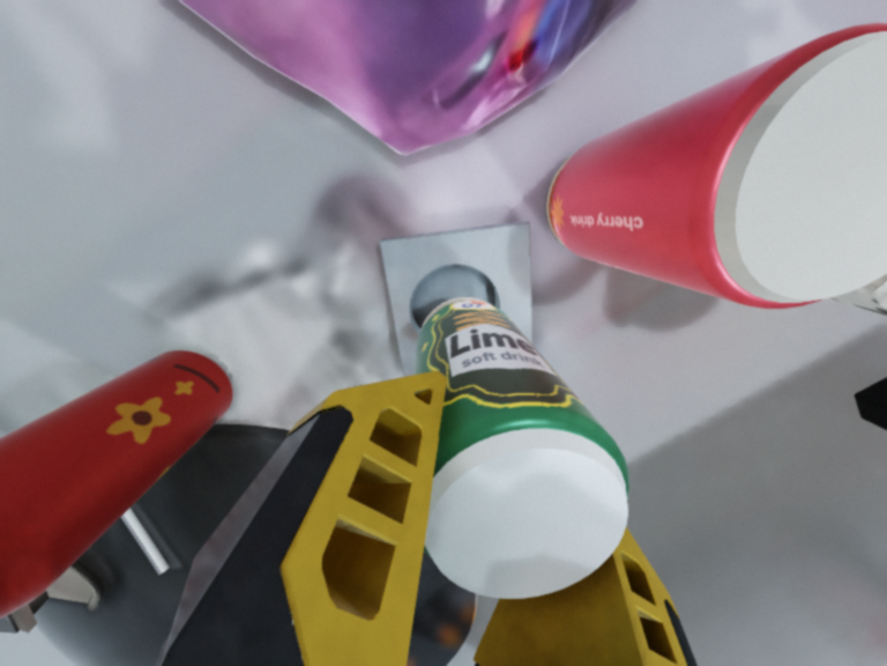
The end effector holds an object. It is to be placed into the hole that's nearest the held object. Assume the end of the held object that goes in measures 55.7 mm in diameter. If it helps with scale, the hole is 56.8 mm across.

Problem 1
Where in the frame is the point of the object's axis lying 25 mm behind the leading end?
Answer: [470, 358]

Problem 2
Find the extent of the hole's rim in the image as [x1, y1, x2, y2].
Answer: [409, 264, 499, 351]

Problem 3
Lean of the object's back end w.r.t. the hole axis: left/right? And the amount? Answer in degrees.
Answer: 1.1° right

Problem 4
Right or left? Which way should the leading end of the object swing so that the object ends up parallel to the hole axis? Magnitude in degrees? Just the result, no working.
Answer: 1.1° right

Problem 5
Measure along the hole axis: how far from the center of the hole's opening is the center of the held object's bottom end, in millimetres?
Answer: 19 mm

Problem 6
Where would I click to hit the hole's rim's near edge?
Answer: [442, 265]

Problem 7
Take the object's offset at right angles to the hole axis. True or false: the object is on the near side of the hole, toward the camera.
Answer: False

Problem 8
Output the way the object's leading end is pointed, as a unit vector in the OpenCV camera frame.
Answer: [-0.06, -0.34, 0.94]

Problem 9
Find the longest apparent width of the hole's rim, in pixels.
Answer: 91

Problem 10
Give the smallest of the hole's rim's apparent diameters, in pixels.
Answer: 87

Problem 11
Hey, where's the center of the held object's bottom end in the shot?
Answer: [464, 340]

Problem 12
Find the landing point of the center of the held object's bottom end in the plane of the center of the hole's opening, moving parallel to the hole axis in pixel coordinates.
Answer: [461, 329]

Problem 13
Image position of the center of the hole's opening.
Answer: [454, 310]

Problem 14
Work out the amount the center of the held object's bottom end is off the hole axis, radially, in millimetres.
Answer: 14

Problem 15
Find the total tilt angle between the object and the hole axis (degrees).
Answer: 1.2
